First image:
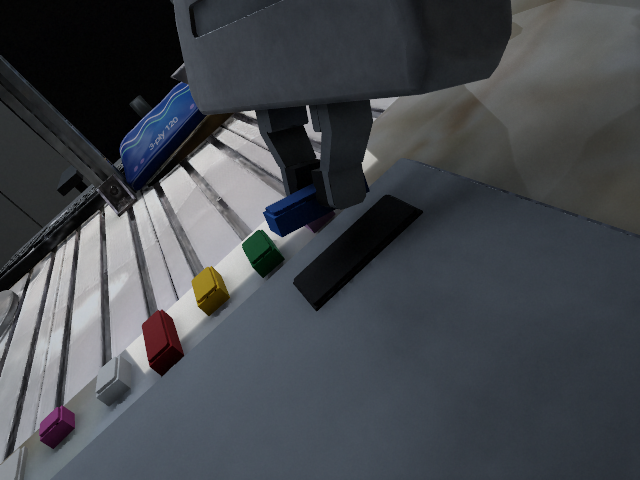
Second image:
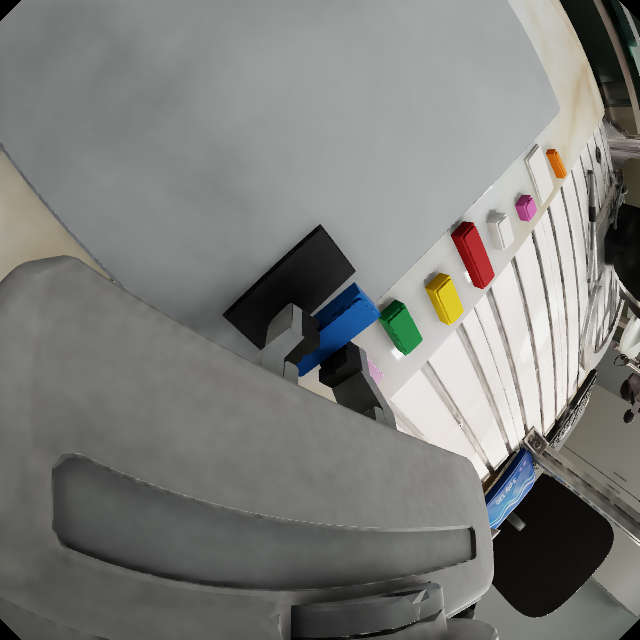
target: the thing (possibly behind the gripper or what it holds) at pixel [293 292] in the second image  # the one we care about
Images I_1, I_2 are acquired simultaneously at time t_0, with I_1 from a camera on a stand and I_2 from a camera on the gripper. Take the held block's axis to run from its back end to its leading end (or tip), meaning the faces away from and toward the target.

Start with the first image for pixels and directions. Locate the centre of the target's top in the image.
(351, 245)
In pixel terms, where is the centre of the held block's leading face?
(320, 210)
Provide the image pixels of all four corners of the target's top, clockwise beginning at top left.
(291, 279), (386, 193), (417, 208), (313, 305)
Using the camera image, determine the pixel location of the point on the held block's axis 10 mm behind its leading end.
(312, 191)
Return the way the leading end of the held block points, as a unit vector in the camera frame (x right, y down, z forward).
[0.34, 0.86, 0.38]
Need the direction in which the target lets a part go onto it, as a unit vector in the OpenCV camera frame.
[0.58, 0.67, 0.46]
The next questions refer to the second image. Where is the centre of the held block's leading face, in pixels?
(324, 326)
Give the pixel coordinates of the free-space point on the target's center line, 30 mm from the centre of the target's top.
(315, 311)
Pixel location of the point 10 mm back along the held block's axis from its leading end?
(328, 339)
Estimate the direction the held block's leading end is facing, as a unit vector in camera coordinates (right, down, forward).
[-0.15, -0.55, 0.82]
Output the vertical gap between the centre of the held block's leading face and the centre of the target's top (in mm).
16.6 mm
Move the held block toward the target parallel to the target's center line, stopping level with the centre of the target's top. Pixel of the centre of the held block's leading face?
(312, 314)
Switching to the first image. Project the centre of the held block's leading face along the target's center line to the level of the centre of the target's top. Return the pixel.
(339, 234)
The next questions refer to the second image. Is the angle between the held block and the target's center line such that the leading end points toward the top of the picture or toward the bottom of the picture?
up
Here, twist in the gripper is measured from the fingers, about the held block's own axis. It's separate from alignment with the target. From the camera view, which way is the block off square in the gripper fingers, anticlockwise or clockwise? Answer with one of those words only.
clockwise
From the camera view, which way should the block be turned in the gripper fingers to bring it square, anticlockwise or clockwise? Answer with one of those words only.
anticlockwise
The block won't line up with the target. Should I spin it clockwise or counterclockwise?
Spin it 6° clockwise.
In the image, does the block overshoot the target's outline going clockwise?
No.
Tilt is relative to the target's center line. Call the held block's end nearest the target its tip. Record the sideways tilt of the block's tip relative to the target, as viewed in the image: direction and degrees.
Right, 12°
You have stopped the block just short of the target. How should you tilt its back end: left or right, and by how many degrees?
Right, 12°
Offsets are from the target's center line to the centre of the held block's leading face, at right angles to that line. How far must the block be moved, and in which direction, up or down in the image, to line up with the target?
12.7 mm up
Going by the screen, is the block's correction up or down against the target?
The correction is up on the screen.
